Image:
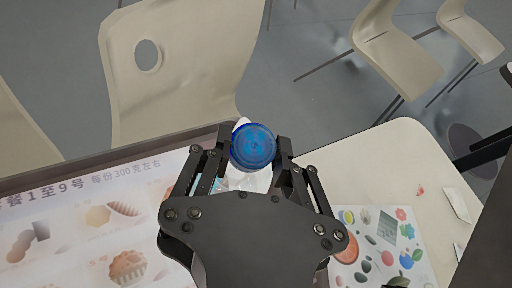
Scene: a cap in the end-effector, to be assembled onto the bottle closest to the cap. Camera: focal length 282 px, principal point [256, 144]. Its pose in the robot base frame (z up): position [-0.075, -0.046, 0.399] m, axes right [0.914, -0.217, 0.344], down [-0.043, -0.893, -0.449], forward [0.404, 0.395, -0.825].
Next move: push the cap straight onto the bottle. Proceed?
Not yet. Swing the cap's upper end 5° to the right and 15° toward the top of the picture, pivoting on its leading end. Then guide it straight on.
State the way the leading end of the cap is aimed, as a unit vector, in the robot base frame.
[0.15, 0.23, -0.96]
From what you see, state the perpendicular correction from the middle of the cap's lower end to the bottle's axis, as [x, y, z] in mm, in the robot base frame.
[-0.5, 0.2, 0.0]
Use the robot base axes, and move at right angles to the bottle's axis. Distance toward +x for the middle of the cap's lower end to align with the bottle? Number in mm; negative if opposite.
-1
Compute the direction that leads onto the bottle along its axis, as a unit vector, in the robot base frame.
[0.00, 0.00, -1.00]
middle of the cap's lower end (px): [248, 150]
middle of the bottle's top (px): [236, 165]
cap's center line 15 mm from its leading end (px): [253, 145]
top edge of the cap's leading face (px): [250, 128]
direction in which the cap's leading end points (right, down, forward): [-0.24, 0.22, 0.95]
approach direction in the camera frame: [-0.34, 0.45, 0.82]
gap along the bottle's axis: 27 mm
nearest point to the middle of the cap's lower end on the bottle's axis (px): [247, 150]
